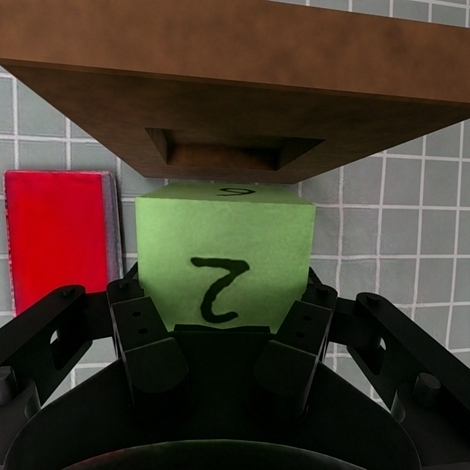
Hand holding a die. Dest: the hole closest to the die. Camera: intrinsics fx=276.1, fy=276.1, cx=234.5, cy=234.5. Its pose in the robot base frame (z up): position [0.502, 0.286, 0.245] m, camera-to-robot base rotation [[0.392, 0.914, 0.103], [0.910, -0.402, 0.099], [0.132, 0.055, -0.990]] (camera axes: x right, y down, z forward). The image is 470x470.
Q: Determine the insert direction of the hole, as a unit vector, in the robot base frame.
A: [-0.91, 0.42, 0.00]

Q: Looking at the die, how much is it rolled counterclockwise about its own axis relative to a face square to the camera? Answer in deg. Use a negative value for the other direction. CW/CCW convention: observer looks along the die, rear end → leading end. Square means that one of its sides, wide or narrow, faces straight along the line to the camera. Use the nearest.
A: 0

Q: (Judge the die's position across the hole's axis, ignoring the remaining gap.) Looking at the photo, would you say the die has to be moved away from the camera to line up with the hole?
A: Yes

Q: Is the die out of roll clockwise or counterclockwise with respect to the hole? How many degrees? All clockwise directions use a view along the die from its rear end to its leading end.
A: Counterclockwise, 6 deg

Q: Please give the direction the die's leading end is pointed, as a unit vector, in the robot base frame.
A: [-0.89, 0.40, 0.22]

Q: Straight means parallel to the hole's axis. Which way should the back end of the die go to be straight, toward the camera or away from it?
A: Toward the camera, by 13°.

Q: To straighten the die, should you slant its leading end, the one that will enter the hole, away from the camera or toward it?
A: away

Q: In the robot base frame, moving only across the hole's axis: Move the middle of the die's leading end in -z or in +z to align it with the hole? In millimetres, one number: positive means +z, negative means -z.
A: -3.9
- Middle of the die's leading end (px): (226, 190)
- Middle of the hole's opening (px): (229, 154)
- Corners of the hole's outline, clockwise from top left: (143, 126), (326, 139), (276, 170), (166, 164)
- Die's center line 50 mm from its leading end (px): (223, 279)
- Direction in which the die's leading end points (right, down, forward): [0.04, -0.96, -0.27]
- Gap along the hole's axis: 18.7 mm
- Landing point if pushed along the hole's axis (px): (227, 153)
